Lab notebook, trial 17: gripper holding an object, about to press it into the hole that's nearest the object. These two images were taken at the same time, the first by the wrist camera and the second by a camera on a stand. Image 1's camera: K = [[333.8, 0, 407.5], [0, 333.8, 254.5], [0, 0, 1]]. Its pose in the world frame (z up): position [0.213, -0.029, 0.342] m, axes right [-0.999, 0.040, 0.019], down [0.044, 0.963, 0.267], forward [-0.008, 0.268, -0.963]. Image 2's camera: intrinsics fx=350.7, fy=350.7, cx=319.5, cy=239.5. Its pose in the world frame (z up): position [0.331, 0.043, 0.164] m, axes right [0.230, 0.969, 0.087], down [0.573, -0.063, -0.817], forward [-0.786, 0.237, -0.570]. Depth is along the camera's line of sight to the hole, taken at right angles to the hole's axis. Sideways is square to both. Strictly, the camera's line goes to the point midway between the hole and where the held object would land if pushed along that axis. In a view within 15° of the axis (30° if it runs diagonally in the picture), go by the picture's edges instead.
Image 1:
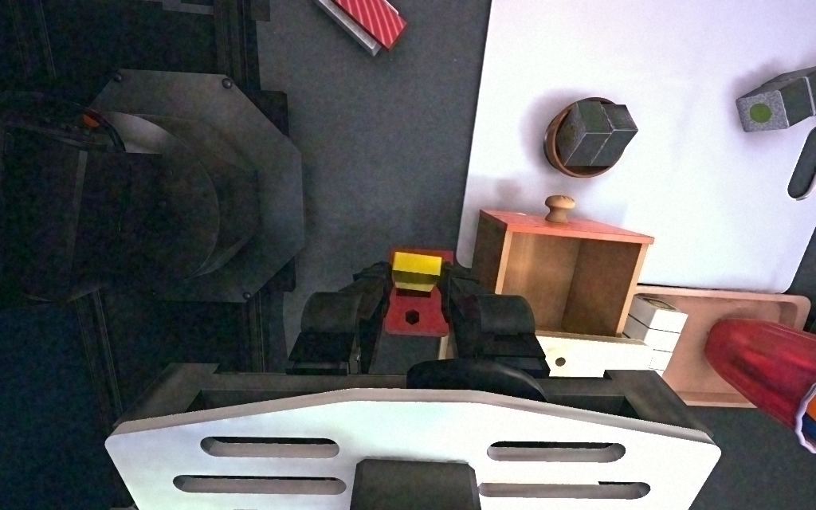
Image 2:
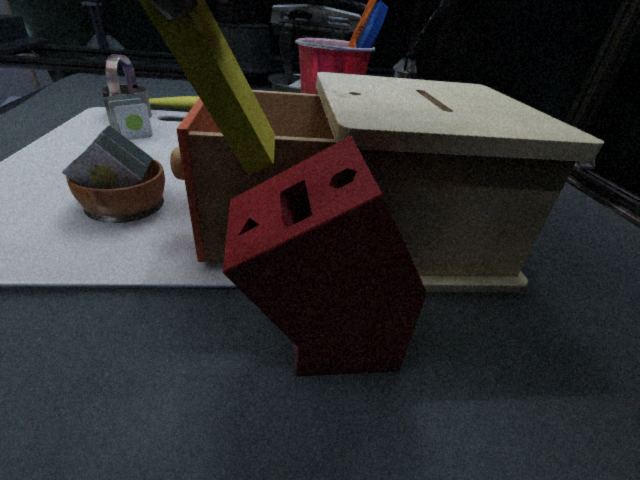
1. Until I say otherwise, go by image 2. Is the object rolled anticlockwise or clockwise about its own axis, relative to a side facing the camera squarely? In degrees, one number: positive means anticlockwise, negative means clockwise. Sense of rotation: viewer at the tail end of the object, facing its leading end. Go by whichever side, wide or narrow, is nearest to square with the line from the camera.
-15

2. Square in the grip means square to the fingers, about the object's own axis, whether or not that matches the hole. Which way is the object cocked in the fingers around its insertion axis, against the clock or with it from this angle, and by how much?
With the clock, 5°

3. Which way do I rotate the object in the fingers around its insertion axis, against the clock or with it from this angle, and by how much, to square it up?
Against the clock, 5°

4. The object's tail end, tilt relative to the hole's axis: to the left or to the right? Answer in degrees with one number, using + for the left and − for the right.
-4

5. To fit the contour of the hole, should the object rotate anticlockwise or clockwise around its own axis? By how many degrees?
anticlockwise, 4°

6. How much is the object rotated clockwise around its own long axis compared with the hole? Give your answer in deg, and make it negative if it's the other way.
+4

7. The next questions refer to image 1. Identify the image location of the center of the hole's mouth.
[413, 289]

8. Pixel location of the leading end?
[413, 283]

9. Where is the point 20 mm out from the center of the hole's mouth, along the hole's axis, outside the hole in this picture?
[414, 283]

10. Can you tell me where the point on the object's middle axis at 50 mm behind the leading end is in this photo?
[415, 271]

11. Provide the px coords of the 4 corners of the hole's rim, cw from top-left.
[396, 280], [431, 282], [430, 297], [395, 295]

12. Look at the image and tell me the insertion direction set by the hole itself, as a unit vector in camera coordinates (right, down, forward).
[0.00, 0.28, 0.96]

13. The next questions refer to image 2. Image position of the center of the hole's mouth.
[294, 202]

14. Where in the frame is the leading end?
[263, 154]

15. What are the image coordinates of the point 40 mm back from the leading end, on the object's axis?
[198, 40]

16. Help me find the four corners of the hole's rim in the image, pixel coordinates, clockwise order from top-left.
[279, 192], [304, 179], [312, 215], [283, 229]

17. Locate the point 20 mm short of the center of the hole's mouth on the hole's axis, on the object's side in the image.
[268, 164]

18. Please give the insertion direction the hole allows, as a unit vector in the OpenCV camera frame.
[0.44, 0.66, 0.61]

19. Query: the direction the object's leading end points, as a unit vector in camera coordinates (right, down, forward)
[0.38, 0.69, 0.61]

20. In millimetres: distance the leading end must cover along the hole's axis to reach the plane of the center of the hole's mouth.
24.3 mm

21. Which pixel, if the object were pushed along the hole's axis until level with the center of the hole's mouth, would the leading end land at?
[295, 202]

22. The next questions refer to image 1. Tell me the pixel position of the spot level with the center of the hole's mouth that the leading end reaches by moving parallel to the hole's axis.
[413, 289]

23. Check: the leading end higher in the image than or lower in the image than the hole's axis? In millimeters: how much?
lower, 0.3 mm

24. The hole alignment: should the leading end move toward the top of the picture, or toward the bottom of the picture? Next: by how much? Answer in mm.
up, 0.3 mm
